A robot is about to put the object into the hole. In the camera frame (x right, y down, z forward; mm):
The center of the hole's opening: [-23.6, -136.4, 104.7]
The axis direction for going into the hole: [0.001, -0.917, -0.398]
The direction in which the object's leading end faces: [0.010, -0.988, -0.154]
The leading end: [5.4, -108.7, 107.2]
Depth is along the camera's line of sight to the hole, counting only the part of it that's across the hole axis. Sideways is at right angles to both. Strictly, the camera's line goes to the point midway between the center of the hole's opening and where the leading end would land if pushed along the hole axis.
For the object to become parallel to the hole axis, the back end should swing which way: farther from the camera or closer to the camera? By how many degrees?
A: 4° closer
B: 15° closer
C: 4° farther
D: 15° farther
D

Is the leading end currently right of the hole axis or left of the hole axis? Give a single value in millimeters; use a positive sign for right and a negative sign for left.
28.5

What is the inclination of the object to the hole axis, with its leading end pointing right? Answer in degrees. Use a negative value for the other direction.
1

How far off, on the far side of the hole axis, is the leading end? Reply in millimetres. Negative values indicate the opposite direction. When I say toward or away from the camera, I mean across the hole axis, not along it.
-10.5
